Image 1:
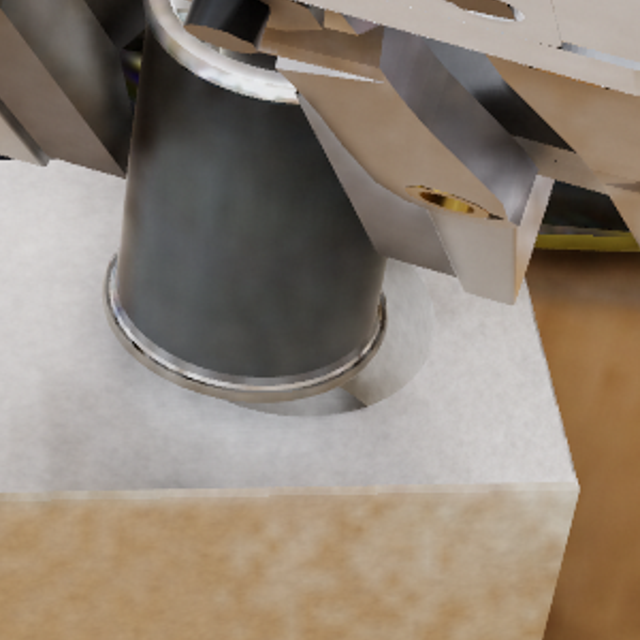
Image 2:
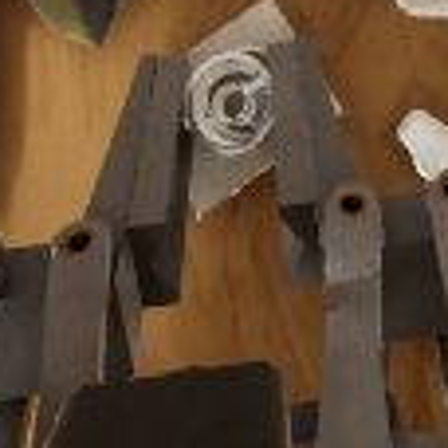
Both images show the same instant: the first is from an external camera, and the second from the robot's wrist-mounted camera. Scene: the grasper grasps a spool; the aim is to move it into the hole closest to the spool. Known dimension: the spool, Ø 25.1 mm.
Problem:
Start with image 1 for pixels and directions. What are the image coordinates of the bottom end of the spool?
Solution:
(244, 305)
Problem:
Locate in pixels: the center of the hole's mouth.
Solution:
(288, 309)
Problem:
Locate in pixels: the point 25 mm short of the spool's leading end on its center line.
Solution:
(278, 80)
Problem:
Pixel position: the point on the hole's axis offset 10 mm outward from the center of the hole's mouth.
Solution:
(302, 227)
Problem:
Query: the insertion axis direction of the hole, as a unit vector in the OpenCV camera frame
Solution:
[-0.09, 0.71, 0.70]
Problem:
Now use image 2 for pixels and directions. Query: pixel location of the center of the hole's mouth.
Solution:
(245, 91)
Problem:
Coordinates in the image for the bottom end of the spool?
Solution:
(236, 106)
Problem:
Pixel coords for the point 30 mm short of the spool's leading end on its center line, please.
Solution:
(230, 102)
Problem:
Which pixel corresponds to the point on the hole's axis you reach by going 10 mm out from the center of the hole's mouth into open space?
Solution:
(244, 91)
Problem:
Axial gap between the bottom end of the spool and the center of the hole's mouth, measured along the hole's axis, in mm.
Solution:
3 mm
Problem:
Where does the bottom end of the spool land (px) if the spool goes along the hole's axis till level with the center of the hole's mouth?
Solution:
(236, 105)
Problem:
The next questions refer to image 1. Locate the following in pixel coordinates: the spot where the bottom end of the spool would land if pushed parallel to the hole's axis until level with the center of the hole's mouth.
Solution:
(241, 326)
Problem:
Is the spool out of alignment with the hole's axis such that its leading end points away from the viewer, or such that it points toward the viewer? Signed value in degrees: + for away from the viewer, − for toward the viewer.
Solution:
-3
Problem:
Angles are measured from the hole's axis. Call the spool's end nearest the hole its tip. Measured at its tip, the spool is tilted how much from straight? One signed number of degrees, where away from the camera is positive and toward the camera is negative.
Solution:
-3°
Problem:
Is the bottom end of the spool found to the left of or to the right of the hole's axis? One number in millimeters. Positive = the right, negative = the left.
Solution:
-4
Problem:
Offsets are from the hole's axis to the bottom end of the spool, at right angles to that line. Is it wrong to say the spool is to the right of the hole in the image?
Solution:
Yes
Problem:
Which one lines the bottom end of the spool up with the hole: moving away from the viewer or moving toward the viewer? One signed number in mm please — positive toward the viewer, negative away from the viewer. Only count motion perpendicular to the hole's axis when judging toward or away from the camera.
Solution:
-3
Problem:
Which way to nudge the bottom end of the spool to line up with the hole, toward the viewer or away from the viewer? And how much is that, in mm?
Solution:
away, 3 mm
